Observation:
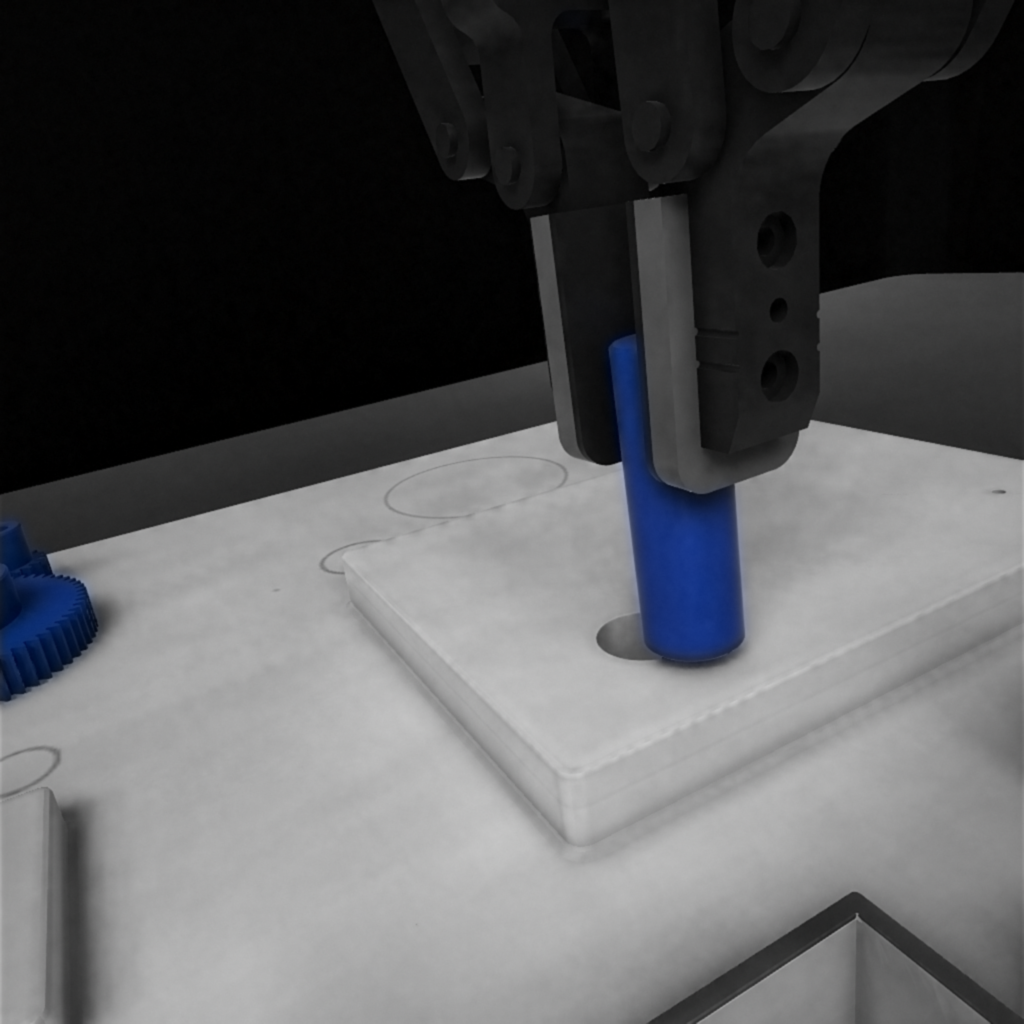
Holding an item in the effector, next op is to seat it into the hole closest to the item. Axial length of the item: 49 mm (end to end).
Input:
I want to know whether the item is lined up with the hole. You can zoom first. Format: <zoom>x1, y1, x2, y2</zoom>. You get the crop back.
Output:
<zoom>530, 470, 910, 850</zoom>
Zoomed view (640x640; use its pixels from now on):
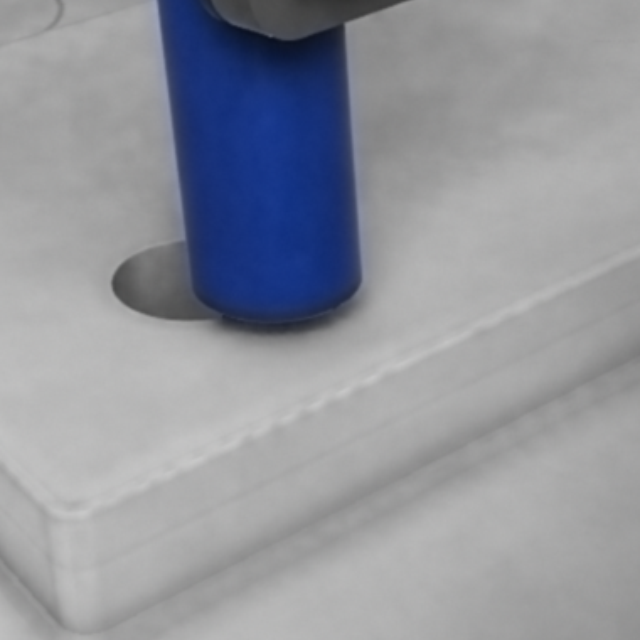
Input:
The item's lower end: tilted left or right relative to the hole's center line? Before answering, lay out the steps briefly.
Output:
Lower end at (275, 281)
20 mm back along its center line: (257, 90)
If it were straight, that would be at (263, 89)
The difference has a component of 6.4 px left
At about 11.11 px/mm, that's 6.4 / 11.11 = 0.6 mm
Its rear end leans asin(0.6 / 20) = 2° that way, so its lower end points right
So: Right
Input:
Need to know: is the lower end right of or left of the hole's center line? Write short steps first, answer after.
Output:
Lower end at (275, 281), hole at (194, 276)
Gap along the axis ≈ 2.9 mm
Pushed straight in, it lands at (277, 307)
Its miss has a component of 80.8 px right
Scale that way ≈ 10.14 px/mm
Offset = 80.8 / 10.14 = 8.0 mm
So: Right
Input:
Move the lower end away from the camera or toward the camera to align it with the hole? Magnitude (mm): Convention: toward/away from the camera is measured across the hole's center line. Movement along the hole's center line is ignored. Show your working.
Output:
Lower end at (275, 281), hole at (194, 276)
Gap along the axis ≈ 2.9 mm
Pushed straight in, it lands at (277, 307)
Its miss has a component of 34.0 px toward the camera
Scale that way ≈ 5.02 px/mm
Offset = 34.0 / 5.02 = 6.8 mm
So: 6.8 mm away
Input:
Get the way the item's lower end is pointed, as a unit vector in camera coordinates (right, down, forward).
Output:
[0.16, 0.93, 0.34]
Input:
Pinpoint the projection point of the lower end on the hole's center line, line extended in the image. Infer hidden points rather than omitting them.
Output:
(192, 251)
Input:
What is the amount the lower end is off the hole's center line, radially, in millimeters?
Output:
10.5
